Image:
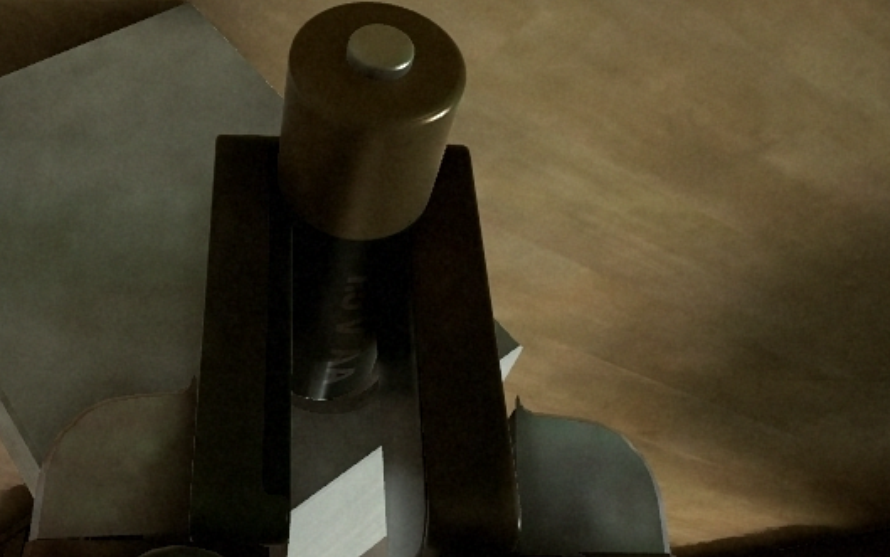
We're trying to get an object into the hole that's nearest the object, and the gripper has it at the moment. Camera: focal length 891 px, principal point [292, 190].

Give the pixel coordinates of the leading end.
[317, 349]
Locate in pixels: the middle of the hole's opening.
[325, 341]
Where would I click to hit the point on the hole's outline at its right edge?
[388, 355]
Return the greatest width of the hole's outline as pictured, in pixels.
129
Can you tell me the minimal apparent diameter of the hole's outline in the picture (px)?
112
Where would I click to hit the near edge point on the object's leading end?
[305, 402]
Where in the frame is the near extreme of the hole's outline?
[313, 398]
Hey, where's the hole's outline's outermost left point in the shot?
[263, 326]
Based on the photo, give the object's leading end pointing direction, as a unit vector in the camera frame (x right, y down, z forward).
[-0.08, 0.61, 0.79]
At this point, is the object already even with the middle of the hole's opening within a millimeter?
Yes
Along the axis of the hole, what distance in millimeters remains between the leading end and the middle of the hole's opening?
0.7 mm
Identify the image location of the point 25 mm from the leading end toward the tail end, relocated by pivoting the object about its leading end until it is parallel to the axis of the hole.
[342, 230]
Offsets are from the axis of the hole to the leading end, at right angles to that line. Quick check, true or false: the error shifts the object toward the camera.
True
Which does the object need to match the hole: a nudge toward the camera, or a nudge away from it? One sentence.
It needs a nudge away from the camera.
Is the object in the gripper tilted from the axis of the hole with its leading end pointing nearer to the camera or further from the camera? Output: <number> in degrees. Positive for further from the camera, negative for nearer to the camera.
1
